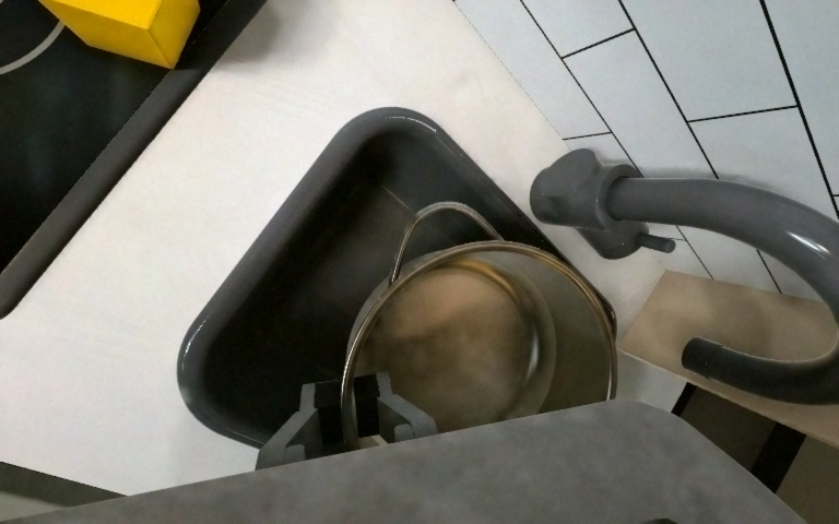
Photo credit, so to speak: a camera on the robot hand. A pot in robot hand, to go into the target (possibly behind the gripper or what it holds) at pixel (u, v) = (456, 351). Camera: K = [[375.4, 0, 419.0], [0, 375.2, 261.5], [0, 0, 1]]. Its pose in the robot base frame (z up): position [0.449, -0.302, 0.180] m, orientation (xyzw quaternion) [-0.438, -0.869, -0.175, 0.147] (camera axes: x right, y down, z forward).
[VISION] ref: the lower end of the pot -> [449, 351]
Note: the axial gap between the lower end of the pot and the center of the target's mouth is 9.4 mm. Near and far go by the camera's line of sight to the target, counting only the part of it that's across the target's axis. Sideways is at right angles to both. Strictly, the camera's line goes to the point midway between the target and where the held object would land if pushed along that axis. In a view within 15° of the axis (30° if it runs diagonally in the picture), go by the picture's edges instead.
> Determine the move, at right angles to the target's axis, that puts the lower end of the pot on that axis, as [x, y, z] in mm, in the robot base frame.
[-1.8, 11.2, 0.0]

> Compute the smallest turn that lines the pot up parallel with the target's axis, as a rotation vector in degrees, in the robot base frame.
[-12, -1, 0]

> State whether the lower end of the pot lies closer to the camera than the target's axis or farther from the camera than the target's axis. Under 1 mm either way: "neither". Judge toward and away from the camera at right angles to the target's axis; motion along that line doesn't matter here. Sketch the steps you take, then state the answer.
Leading end at [449, 351], target at [456, 351]
Gap along the axis ≈ 9.4 mm
Pushed straight in, it lands at [441, 345]
Its miss has a component of 15.9 px closer to the camera
Scale that way ≈ 1.43 px/mm
Offset = 15.9 / 1.43 = 11.1 mm
Final answer: closer

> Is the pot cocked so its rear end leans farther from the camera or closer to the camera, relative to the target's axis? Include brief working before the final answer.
If it were straight, the pot would be seen about 37° from end-on
It's seen about 26° from end-on
Its rear end leans 37 - 26 = 11° closer to the camera, so its leading end points farther from the camera
Final answer: closer

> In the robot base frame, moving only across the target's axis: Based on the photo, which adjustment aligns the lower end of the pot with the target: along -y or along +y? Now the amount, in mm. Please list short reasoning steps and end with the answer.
Move down in the image ≈ -2.5 mm, along [1.00, -0.06, 0.00]
Move farther from the camera ≈ 11.1 mm, along [0.06, 1.00, 0.00]
y: -2.5 × -0.06 + 11.1 × 1.0 = 11.2 mm
Final answer: 11.2 mm +y

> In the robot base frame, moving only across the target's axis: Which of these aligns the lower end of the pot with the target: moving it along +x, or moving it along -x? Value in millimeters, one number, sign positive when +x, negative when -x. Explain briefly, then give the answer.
Move down in the image ≈ -2.5 mm, along [1.00, -0.06, 0.00]
Move farther from the camera ≈ 11.1 mm, along [0.06, 1.00, 0.00]
x: -2.5 × 1.0 + 11.1 × 0.06 = -1.8 mm
Final answer: -1.8
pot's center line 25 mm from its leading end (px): [467, 367]
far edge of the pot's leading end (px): [510, 400]
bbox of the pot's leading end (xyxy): [360, 262, 529, 438]
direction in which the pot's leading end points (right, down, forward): [-0.25, -0.07, 0.97]
